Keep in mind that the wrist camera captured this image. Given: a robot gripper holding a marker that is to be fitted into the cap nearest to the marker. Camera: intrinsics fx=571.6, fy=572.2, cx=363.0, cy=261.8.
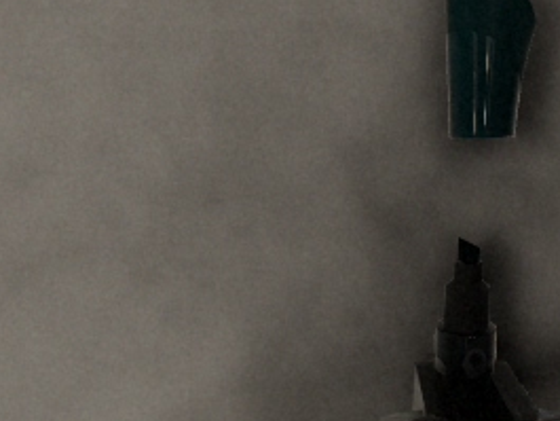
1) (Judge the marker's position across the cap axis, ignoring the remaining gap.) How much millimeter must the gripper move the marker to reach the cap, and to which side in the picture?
3.3 mm to the right
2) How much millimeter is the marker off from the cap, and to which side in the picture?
3.3 mm to the left
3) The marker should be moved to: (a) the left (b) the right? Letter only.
b
